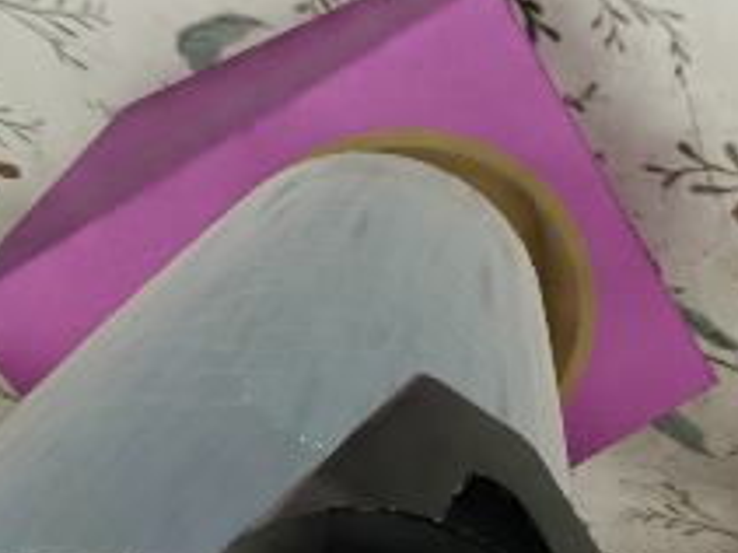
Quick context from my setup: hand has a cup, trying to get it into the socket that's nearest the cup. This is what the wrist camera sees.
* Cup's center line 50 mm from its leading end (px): [325, 444]
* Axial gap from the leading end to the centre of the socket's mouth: 8 mm
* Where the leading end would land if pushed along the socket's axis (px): [368, 299]
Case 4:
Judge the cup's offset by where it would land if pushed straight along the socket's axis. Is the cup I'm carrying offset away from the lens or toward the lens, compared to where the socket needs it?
It's offset toward the lens.
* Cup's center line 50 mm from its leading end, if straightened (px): [394, 432]
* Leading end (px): [371, 314]
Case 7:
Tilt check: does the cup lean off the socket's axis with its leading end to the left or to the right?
Right
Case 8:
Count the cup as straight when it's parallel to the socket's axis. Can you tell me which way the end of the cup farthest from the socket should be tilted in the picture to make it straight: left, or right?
Right
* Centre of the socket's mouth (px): [404, 321]
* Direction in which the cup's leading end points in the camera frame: [0.10, -0.34, 0.93]
